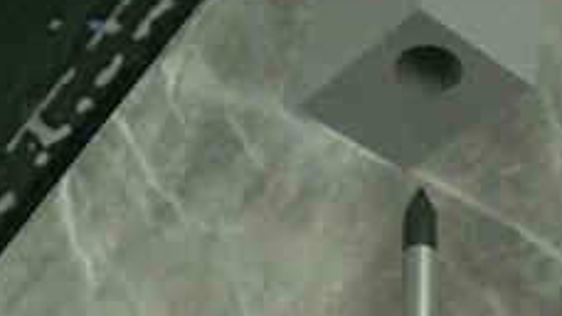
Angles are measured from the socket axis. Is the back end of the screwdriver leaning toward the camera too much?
Yes
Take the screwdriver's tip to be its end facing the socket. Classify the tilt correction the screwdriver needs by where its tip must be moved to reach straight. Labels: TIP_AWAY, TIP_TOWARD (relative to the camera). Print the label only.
TIP_TOWARD
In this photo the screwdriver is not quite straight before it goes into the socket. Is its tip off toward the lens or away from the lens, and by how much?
Away from the lens, 5°
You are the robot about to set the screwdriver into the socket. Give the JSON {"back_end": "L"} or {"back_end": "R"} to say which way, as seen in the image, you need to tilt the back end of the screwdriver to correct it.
{"back_end": "L"}
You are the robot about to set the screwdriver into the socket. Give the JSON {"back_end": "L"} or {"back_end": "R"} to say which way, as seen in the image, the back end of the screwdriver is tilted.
{"back_end": "R"}
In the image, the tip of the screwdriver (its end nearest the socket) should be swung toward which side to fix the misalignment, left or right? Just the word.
right
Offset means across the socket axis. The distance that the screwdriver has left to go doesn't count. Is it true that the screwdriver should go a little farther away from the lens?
No
